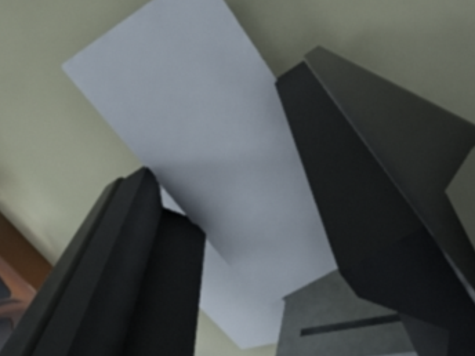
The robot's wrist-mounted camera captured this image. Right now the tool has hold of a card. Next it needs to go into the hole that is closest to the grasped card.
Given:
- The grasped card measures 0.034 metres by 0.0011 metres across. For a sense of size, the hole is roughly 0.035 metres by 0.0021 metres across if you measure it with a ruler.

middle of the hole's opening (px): (360, 323)
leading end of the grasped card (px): (322, 274)
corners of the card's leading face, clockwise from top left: (263, 303), (383, 239), (385, 242), (264, 307)
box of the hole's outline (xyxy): [300, 308, 431, 336]
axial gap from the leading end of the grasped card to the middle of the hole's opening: 16.1 mm
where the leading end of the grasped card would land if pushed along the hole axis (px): (355, 316)

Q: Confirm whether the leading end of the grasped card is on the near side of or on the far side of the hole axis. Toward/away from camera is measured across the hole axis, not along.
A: far side

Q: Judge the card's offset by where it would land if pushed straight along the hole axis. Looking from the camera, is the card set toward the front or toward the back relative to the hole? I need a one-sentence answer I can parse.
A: It is set toward the back.

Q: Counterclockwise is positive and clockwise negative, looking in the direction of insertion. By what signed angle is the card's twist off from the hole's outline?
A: +19°

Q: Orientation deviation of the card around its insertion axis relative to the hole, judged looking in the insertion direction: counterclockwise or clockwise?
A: counterclockwise

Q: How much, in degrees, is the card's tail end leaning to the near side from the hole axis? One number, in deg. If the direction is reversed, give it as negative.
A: 1
